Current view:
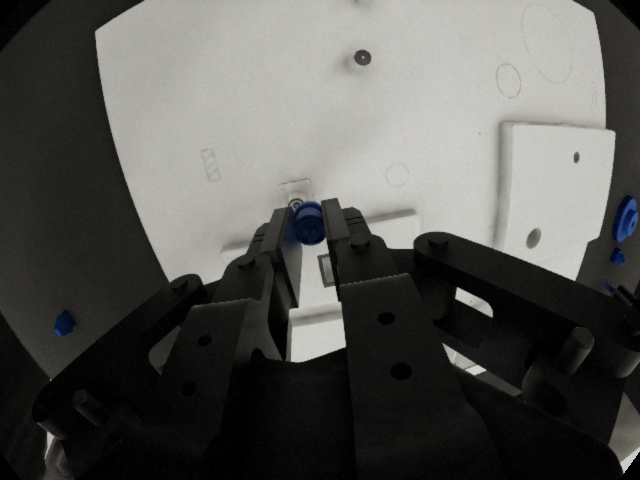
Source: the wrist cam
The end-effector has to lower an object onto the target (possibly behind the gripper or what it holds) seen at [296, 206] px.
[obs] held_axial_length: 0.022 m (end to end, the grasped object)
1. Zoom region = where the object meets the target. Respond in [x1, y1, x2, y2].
[260, 170, 360, 270]
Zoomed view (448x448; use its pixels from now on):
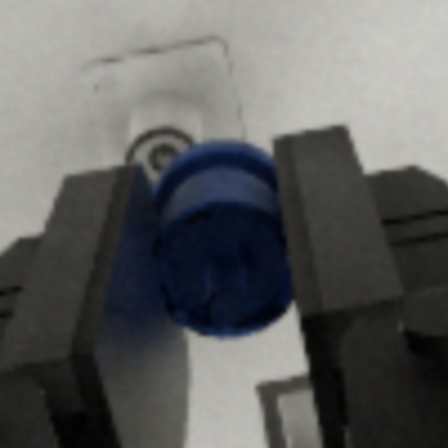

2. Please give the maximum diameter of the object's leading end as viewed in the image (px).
147 px

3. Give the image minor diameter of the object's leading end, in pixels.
135 px

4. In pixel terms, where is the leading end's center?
x=224, y=207

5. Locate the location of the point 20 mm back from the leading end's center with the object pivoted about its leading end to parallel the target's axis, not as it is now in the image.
x=231, y=295

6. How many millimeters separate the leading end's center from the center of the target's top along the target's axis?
12.2 mm

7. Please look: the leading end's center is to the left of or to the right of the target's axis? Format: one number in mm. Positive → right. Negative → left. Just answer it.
+6.1

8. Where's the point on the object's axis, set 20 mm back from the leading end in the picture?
x=224, y=298

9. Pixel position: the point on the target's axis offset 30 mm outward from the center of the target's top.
x=157, y=283

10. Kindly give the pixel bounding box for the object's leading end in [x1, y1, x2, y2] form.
[151, 137, 297, 273]

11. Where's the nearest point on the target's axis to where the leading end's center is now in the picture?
x=161, y=206

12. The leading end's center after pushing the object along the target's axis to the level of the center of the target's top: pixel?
x=221, y=165

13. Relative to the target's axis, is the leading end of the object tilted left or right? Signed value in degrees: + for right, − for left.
+1.7

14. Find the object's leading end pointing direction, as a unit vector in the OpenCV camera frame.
[-0.03, -0.46, 0.89]

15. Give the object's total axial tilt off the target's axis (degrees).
1.9°
